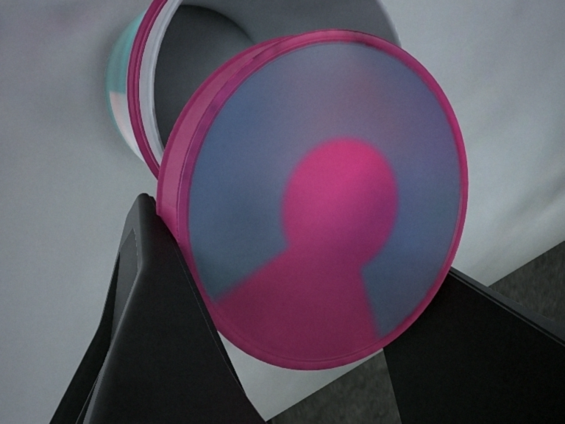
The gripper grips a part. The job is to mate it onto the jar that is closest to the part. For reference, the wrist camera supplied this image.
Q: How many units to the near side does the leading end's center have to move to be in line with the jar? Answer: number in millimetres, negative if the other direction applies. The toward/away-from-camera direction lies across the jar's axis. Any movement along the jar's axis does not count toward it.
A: 6.6
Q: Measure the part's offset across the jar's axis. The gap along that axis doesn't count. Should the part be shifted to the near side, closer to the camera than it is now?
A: Yes
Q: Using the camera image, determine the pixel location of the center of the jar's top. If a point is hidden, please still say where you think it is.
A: (293, 100)
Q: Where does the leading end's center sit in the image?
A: (314, 200)
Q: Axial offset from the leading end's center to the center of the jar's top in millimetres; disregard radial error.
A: 10.4 mm
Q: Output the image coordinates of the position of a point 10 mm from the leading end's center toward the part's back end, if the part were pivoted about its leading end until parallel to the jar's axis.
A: (336, 210)
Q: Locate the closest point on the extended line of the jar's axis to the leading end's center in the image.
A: (314, 101)
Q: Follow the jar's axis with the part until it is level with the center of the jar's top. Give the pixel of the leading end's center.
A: (294, 191)
